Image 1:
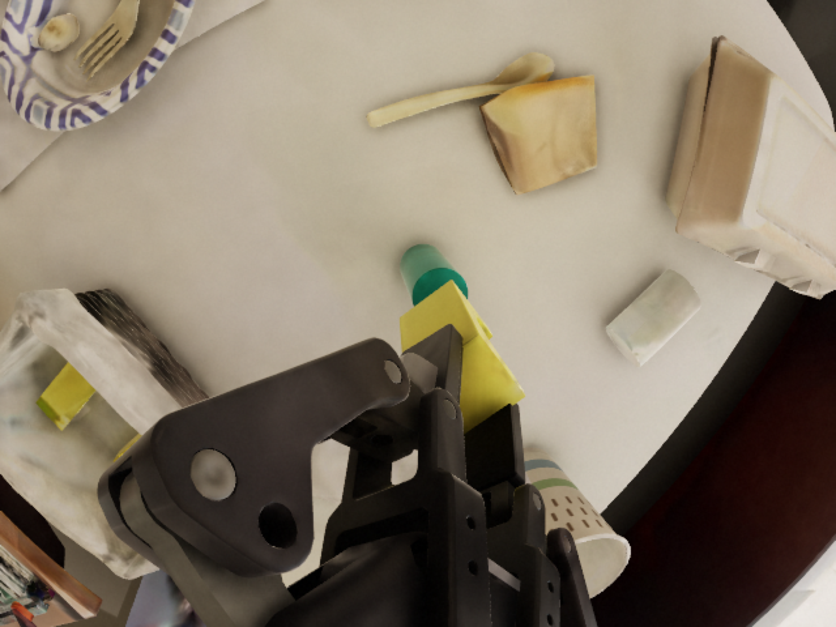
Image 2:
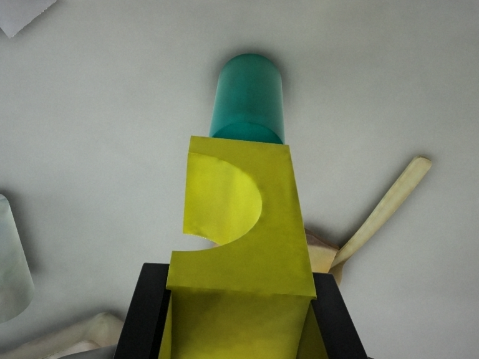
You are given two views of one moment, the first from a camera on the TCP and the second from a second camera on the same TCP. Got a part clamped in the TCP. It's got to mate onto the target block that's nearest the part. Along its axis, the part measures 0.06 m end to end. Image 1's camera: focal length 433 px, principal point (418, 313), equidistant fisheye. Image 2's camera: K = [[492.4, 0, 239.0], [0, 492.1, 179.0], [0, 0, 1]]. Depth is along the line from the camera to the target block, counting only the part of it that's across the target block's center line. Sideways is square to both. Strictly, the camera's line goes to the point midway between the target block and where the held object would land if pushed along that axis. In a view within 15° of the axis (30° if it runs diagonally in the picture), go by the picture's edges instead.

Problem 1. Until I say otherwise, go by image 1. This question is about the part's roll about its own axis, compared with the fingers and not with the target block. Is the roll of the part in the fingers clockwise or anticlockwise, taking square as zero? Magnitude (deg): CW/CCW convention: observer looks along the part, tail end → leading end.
clockwise, 1°
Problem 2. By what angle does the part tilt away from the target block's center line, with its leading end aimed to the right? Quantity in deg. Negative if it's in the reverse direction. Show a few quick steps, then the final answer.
Leading end at (444, 322)
50 mm back along its center line: (462, 377)
If it were straight, that would be at (471, 375)
The difference has a component of 9.0 px to the left
At about 2.9 px/mm, that's 9.0 / 2.9 = 3.1 mm
Its tail end leans asin(3.1 / 50) = 4° that way, so its leading end points to the right
=> 4
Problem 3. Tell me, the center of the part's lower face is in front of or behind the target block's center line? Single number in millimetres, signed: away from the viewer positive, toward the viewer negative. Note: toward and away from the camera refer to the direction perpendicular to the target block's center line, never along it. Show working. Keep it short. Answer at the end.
Image 1: leading end at (444, 322), target block at (440, 295)
Image 2: leading end at (235, 180), target block at (245, 158)
Let g be the gap along the axis, d the offset away from image 1's camera, and s the offset to the right in image 1
s ≈ -4.7 mm
In image 1 it looks 11.2 mm out along the axis: 0.35 g + 0.93 d + 0.03 s = 11.2
In image 2 it looks 7.2 mm out along the axis: 0.56 g - 0.2 d + 0.81 s = 7.2
Solving: g = 21.2 mm, d = 4.2 mm
=> 4.2
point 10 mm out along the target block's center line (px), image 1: (444, 302)
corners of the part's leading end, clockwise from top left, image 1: (398, 318), (451, 279), (488, 327), (437, 363)
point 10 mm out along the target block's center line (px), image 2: (244, 174)
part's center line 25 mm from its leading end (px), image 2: (234, 232)
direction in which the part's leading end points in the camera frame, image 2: [0.00, -0.55, 0.83]
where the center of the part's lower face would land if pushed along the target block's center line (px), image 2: (237, 144)
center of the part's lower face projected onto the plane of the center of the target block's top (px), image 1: (436, 307)
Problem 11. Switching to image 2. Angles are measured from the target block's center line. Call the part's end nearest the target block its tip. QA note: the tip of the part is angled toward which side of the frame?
Left
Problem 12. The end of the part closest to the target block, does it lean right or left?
It leans left.
